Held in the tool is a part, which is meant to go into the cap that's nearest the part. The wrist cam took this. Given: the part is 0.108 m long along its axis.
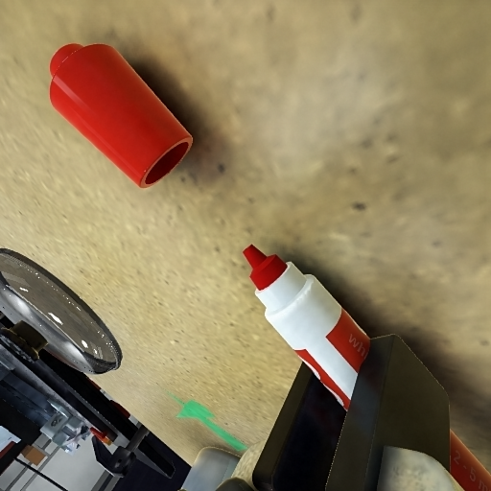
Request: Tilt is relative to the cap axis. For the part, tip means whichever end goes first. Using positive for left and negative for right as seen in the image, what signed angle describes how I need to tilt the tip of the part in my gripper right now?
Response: 3°

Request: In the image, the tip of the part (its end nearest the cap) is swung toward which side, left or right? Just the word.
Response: right

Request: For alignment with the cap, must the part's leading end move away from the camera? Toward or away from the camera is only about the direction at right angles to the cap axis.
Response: no

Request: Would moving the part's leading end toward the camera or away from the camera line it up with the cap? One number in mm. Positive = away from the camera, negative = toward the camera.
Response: -3

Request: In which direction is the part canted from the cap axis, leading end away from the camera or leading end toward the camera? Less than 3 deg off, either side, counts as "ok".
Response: away

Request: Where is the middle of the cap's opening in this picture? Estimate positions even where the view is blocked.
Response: [167, 163]

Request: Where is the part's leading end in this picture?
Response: [247, 248]

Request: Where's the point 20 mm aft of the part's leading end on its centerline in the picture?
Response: [298, 306]

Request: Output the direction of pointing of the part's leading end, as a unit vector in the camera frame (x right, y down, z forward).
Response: [-0.66, -0.75, -0.05]

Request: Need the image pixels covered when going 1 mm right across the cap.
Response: 4.4

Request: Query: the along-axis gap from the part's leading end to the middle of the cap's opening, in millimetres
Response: 27

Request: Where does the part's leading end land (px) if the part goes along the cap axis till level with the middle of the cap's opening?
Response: [168, 167]
